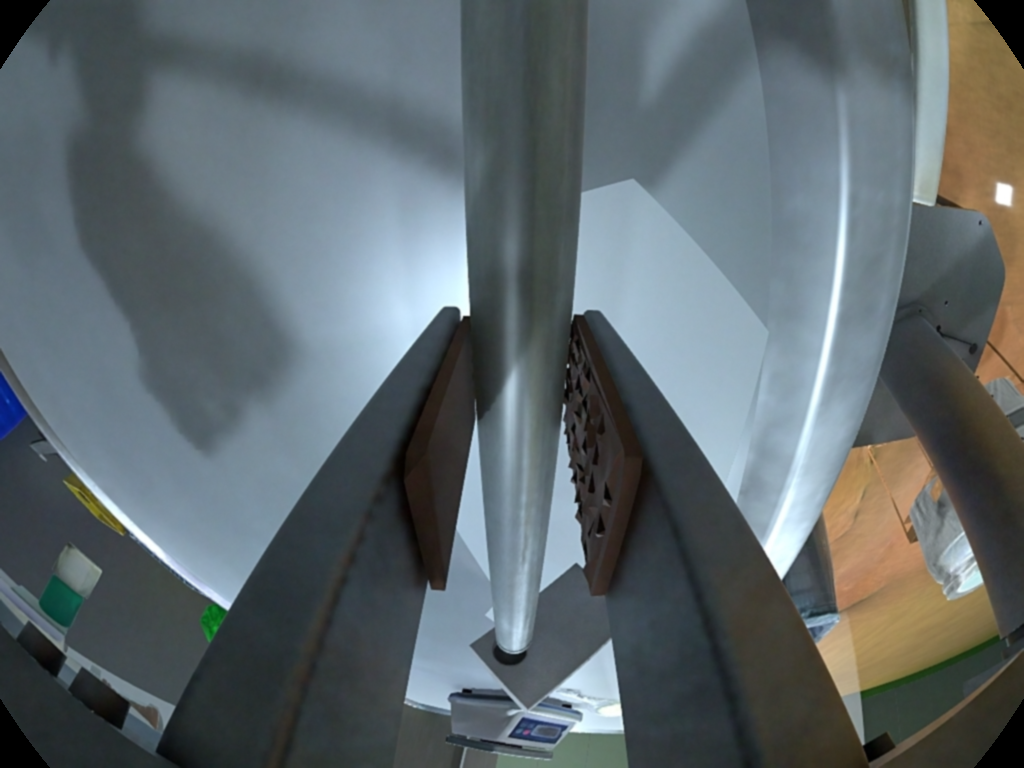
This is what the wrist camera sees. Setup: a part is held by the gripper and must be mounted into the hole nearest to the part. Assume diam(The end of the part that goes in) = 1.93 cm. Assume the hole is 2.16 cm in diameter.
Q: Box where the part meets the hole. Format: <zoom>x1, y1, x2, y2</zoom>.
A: <zoom>450, 600, 550, 700</zoom>
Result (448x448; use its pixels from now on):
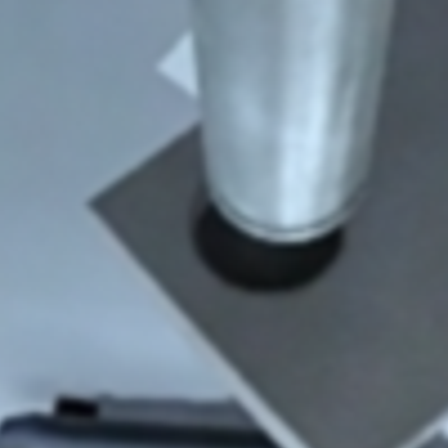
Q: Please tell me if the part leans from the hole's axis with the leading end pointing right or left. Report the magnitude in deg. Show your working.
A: Leading end at [286, 170]
50 mm back along its center line: [289, 27]
If it were straight, that would be at [291, 39]
The difference has a component of 1.9 px left
At about 10.27 px/mm, that's 1.9 / 10.27 = 0.2 mm
Its tail end leans asin(0.2 / 50) = 0° that way
So: 0°
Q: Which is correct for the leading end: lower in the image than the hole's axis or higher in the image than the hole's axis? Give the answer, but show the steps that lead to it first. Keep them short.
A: Leading end at [286, 170], hole at [267, 220]
Gap along the axis ≈ 34.5 mm
Pushed straight in, it lands at [284, 233]
Its miss has a component of 12.7 px down in the image
Scale that way ≈ 6.65 px/mm
Offset = 12.7 / 6.65 = 1.9 mm
So: lower
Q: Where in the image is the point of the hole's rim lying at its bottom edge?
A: [267, 293]
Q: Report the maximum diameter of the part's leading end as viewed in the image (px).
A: 161 px
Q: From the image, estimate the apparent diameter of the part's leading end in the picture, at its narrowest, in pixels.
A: 143 px
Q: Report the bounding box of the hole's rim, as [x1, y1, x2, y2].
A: [188, 149, 346, 293]
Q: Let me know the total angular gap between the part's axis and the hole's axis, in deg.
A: 2°
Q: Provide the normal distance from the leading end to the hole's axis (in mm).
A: 3.0 mm
